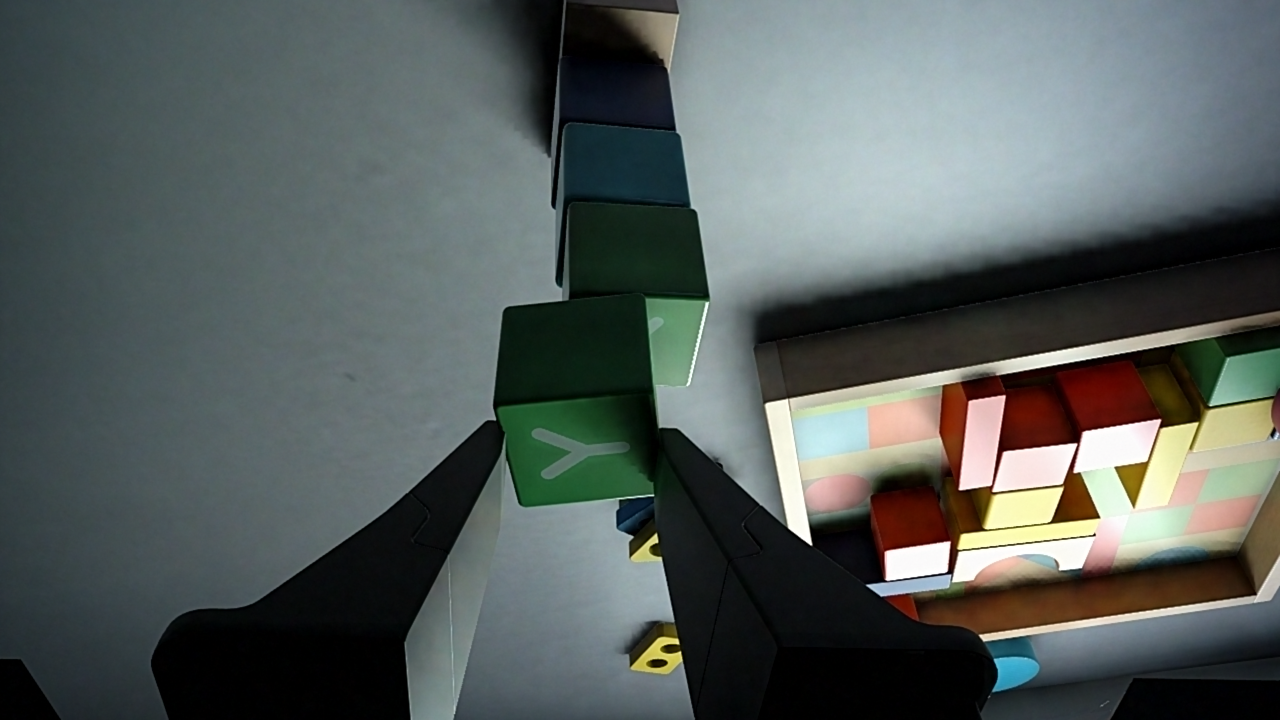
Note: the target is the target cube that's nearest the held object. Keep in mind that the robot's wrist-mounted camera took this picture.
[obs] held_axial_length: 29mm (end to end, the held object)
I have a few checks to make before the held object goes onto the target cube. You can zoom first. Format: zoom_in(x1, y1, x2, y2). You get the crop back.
zoom_in(280, 90, 730, 540)
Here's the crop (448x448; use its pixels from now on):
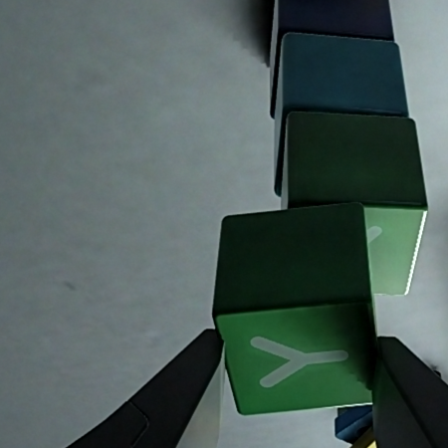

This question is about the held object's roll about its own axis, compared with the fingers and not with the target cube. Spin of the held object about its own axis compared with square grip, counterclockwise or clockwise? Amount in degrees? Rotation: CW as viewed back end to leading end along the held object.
11° counterclockwise

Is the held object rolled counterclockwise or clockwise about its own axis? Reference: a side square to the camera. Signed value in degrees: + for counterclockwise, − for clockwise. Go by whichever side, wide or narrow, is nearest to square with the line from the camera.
7

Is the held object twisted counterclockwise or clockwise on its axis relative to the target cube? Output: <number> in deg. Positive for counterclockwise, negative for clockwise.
11

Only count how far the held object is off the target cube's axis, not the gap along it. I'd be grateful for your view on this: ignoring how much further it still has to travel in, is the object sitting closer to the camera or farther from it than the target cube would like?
closer

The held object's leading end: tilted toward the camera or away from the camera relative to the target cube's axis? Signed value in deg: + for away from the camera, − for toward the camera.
8

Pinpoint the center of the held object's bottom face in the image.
(301, 261)

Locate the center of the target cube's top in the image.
(352, 252)

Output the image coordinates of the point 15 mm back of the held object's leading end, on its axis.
(301, 309)

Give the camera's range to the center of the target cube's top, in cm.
20.2 cm

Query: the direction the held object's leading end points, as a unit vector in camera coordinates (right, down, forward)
[-0.05, -0.65, 0.76]

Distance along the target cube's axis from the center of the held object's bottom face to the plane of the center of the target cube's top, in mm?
2.6 mm

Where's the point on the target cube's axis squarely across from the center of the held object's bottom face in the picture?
(352, 261)

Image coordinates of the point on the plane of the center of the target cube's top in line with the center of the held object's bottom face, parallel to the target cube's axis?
(301, 252)
